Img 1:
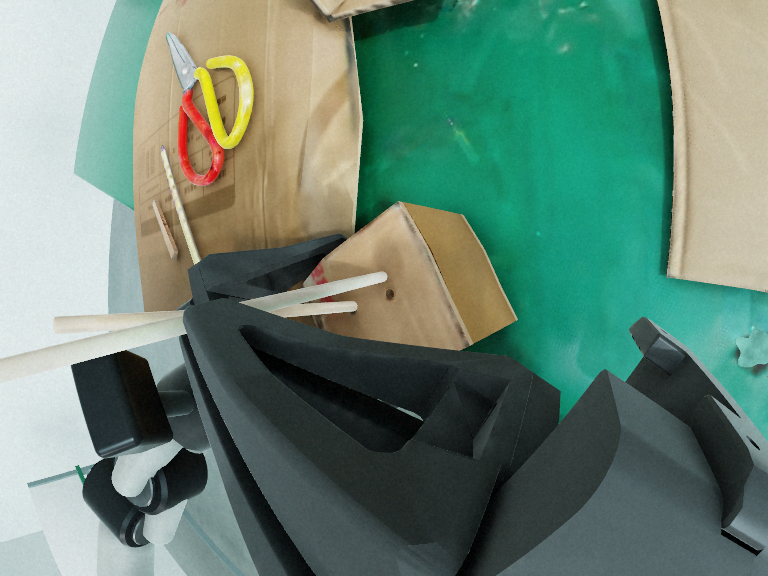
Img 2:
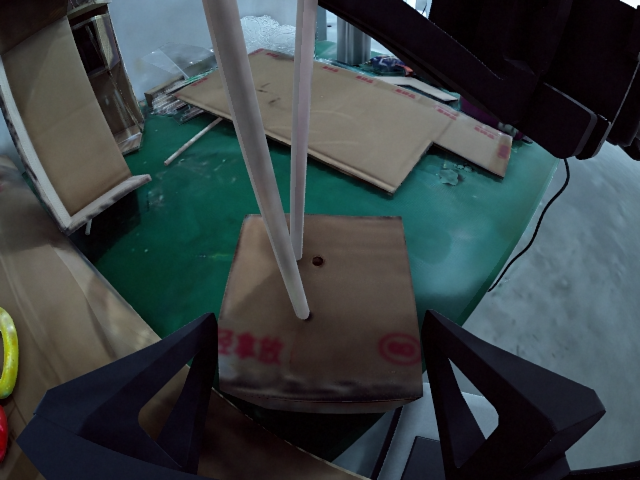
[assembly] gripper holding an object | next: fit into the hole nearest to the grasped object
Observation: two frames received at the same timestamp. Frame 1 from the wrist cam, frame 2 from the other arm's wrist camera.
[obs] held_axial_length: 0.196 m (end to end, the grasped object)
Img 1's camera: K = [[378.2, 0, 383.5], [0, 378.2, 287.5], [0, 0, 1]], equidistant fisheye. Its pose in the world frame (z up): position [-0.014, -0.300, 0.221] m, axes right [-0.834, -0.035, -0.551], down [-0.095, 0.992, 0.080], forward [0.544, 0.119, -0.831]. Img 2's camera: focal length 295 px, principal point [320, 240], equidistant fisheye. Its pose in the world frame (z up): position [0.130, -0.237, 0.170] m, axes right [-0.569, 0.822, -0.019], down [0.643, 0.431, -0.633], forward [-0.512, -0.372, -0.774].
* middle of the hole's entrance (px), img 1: [389, 294]
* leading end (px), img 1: [383, 276]
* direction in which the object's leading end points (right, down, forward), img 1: [0.47, -0.14, 0.87]
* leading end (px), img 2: [296, 256]
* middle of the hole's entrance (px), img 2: [317, 261]
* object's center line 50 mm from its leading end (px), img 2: [299, 142]
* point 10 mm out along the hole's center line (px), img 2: [316, 245]
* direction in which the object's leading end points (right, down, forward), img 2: [-0.08, 0.67, 0.74]
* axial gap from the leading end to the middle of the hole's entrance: 0.6 mm
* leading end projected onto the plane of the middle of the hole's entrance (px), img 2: [296, 257]
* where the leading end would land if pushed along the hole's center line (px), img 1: [384, 276]
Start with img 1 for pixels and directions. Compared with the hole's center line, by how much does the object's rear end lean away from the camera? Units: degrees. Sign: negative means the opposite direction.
-5
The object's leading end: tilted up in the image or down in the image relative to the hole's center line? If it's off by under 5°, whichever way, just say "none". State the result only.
none
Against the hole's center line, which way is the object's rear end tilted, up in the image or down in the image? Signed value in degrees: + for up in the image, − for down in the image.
-4
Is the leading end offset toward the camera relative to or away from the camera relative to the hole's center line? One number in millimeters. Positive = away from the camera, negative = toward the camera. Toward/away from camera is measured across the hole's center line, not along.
1.8
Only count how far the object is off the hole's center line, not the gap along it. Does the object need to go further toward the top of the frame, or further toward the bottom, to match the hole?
Further toward the bottom
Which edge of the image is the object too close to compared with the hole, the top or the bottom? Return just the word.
top
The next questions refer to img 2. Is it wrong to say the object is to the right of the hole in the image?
Yes
